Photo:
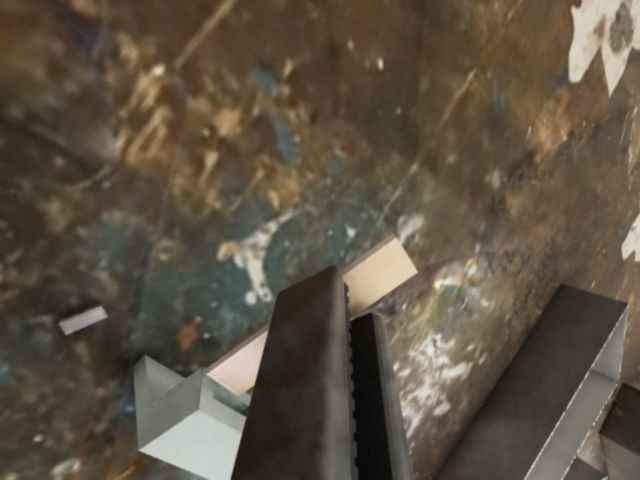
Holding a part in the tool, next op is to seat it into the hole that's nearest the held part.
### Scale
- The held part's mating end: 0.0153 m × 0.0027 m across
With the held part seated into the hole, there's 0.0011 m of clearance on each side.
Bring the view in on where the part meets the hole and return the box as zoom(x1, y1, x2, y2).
zoom(140, 310, 300, 470)
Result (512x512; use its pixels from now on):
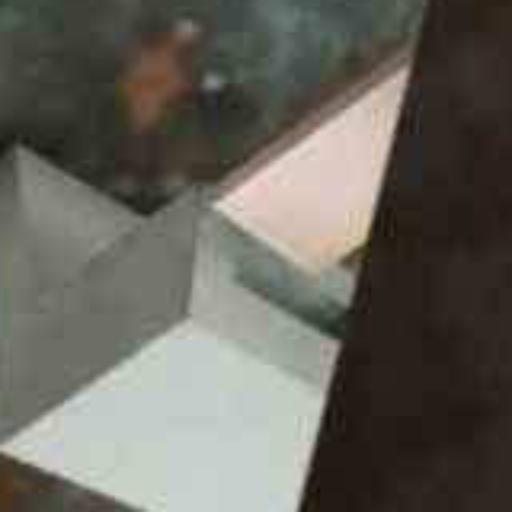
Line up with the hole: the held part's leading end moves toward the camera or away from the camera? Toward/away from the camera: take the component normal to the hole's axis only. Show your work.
Leading end at (264, 232), hole at (294, 295)
Gap along the axis ≈ 3.6 mm
Pushed straight in, it lands at (238, 250)
Its miss has a component of 27.6 px toward the camera
Scale that way ≈ 5.98 px/mm
Offset = 27.6 / 5.98 = 4.6 mm
So: Away
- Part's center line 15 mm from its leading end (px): (375, 154)
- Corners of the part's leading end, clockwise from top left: (212, 187), (314, 255), (313, 276), (209, 208)
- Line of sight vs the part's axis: 57°
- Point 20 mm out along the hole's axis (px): (438, 197)
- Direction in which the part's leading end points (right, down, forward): [-0.80, 0.59, 0.14]
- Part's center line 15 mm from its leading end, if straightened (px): (374, 156)
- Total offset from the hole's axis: 8.5 mm
